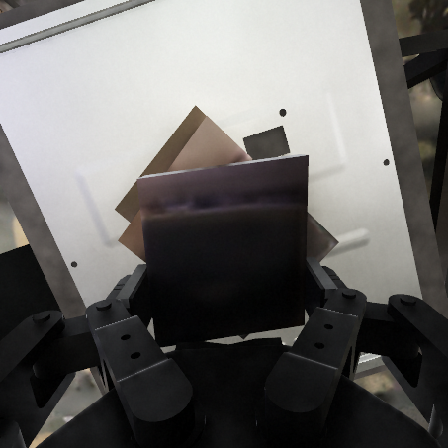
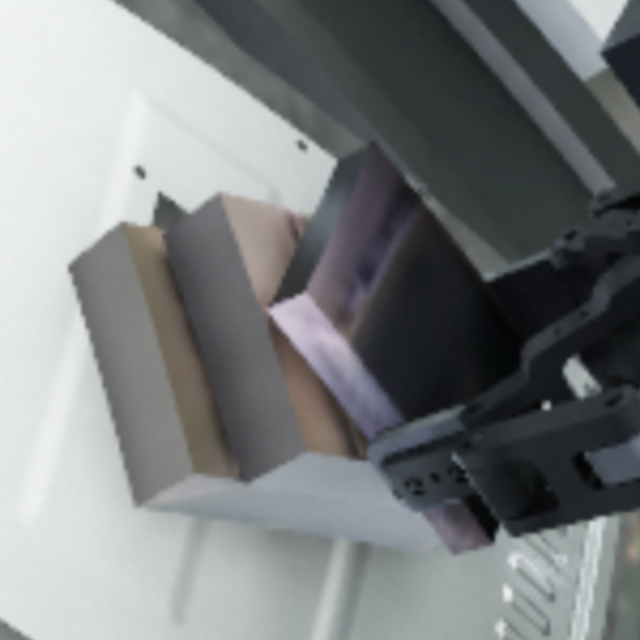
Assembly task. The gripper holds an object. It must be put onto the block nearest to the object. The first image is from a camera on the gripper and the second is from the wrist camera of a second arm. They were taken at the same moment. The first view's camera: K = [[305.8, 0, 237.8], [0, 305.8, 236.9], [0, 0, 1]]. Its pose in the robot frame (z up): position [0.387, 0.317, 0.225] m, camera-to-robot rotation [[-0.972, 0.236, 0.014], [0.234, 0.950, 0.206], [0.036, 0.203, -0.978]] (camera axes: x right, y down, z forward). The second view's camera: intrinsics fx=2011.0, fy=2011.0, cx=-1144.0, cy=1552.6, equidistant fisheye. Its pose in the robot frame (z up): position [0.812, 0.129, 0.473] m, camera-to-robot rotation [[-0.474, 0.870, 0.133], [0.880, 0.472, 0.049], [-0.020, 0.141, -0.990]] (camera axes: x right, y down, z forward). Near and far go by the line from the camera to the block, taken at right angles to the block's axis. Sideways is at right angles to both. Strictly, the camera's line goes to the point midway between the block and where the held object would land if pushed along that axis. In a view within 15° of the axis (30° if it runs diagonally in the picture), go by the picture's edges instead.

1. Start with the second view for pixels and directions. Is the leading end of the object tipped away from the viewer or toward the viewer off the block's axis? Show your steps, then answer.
If it were straight, the object would be seen about 50° from end-on
It's seen about 52° from end-on
Its rear end leans 52 - 50 = 2° away from the viewer, so its leading end points toward the viewer
Final answer: toward
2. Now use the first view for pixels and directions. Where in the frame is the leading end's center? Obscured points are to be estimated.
(225, 248)
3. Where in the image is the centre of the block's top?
(226, 237)
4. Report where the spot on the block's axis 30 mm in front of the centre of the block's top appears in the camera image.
(226, 252)
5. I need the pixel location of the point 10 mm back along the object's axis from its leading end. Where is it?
(225, 255)
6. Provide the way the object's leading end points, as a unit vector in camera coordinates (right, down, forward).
[-0.04, -0.29, 0.96]
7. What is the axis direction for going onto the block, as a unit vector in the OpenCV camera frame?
[-0.04, -0.20, 0.98]
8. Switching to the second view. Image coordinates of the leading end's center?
(399, 352)
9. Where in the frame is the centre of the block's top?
(379, 343)
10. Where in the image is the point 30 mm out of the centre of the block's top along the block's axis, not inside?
(446, 304)
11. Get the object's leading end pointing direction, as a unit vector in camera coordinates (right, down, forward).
[-0.05, -0.19, 0.98]
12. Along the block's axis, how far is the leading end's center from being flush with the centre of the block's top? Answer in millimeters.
4.1 mm
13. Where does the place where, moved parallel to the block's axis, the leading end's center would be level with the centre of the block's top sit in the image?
(390, 357)
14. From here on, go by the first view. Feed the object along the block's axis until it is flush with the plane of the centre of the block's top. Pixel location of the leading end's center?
(225, 246)
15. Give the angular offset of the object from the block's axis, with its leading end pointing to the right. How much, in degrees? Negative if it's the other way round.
-1
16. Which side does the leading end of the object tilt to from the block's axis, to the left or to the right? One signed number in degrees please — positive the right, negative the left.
-1
